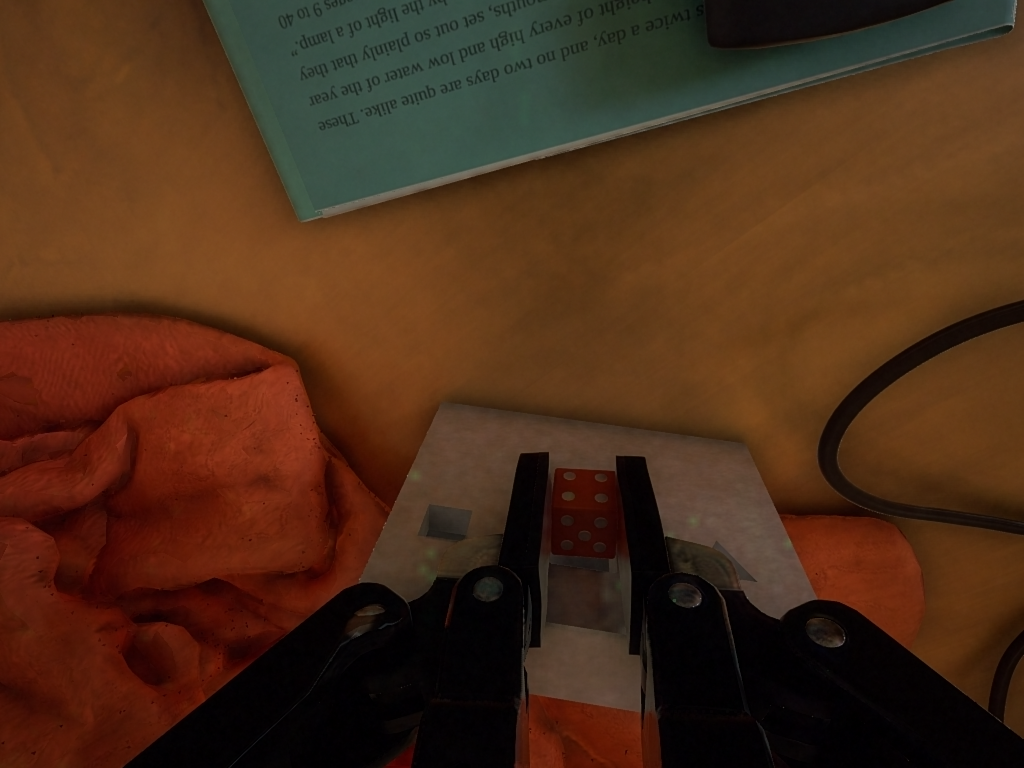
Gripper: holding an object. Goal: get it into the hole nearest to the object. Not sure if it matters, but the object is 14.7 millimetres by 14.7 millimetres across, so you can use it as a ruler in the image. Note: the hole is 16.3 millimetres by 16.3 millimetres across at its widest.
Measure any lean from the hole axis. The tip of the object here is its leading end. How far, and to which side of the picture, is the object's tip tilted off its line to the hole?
7° to the right
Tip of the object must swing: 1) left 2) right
1
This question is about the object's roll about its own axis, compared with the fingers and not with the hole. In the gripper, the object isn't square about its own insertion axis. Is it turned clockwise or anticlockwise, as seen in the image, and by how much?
clockwise, 2°
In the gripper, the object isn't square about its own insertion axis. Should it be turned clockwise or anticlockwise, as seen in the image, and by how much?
anticlockwise, 2°
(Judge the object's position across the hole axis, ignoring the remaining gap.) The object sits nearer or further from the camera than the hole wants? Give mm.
Nearer, 1.7 mm.
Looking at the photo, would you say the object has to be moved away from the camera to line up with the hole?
Yes
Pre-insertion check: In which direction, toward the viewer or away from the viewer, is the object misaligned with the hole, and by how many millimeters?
Toward the viewer, 1.7 mm
